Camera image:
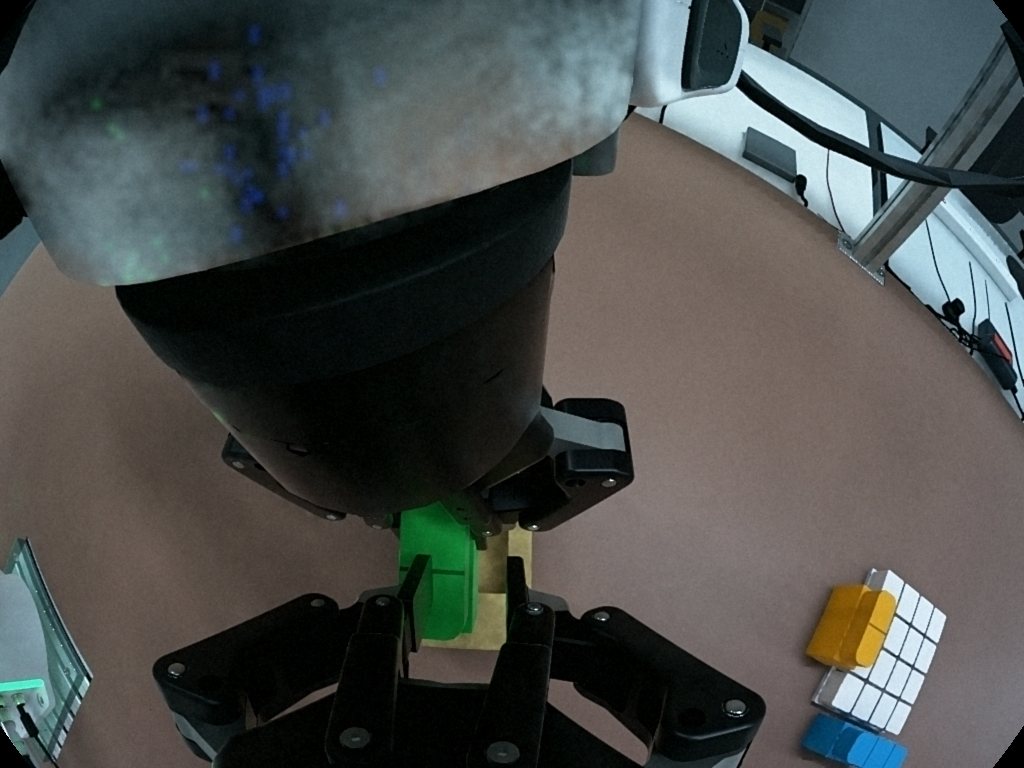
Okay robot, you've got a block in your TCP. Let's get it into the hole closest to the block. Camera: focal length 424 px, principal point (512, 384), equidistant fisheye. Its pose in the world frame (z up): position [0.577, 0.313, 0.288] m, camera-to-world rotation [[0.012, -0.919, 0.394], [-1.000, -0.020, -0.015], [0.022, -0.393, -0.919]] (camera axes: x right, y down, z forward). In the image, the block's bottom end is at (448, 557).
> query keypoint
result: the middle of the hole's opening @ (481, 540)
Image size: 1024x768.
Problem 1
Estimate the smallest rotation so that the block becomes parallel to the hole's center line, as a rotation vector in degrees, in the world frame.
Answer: [0, 5, 0]

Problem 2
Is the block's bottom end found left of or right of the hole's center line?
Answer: left

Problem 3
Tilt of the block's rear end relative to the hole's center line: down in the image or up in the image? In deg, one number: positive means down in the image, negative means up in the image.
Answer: 5

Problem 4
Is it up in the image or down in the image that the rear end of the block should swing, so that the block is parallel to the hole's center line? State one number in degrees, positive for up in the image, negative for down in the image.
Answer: 5

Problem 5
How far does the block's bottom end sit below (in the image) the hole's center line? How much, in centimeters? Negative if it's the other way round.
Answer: 1.07

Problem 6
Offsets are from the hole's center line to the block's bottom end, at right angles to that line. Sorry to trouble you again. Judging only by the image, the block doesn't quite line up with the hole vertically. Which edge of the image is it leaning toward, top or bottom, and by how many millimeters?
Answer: Bottom, 10.7 mm

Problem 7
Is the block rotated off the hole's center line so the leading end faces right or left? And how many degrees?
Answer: 0°

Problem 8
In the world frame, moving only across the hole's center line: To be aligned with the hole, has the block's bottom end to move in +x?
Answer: yes

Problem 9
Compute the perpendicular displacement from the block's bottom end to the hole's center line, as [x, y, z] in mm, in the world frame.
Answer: [10.8, -15.7, 0.0]

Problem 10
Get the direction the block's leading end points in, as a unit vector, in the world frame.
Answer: [0.09, 0.00, -1.00]

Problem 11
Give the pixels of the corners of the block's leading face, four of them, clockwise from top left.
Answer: (422, 498), (480, 501), (477, 616), (418, 612)

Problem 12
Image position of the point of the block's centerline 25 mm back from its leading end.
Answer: (442, 562)

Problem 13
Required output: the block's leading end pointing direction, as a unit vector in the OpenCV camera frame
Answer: [-0.02, 0.30, 0.95]

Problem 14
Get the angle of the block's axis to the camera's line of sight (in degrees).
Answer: 9

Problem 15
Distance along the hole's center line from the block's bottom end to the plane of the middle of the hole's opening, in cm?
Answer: Unclear from nearly end-on: probably 1.30 to 3.90 cm. A side view would help.

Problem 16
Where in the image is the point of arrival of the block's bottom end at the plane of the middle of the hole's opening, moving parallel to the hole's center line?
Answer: (454, 557)

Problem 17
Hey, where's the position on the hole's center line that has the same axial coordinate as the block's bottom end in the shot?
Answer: (478, 539)
